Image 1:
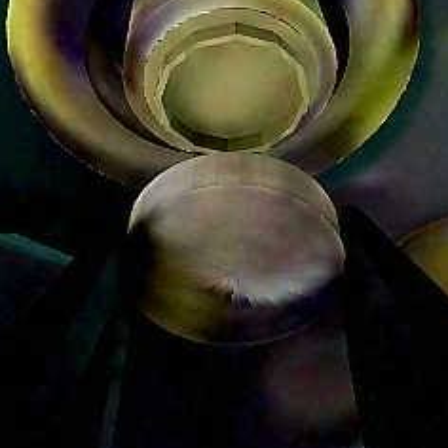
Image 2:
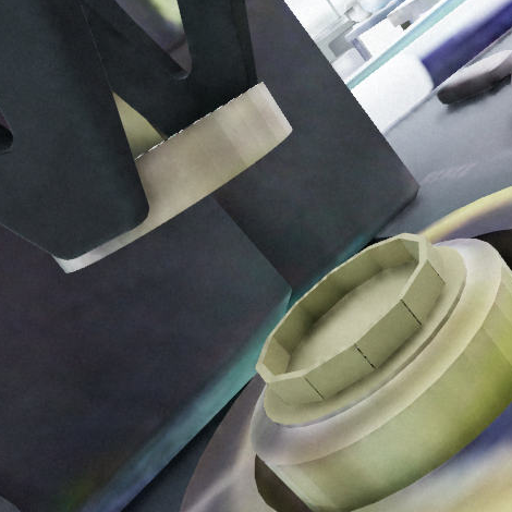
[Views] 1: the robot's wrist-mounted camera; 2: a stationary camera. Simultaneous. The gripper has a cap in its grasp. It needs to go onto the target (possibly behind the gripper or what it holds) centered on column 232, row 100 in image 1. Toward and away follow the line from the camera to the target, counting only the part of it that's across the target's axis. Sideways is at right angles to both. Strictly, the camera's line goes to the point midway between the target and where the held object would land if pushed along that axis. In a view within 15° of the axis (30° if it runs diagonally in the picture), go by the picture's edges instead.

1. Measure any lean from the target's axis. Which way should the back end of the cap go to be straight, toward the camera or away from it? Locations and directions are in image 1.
Away from the camera, by 5°.
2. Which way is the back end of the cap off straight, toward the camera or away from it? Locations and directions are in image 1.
Toward the camera, by 5°.
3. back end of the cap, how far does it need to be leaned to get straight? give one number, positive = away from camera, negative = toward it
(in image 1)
+5°
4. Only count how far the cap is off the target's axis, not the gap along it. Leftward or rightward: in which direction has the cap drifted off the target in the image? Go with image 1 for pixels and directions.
Leftward
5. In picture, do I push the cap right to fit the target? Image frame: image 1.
Yes
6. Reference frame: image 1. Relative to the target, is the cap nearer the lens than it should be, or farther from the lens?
Farther
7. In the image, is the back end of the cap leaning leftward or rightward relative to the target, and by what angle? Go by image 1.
Leftward, 3°
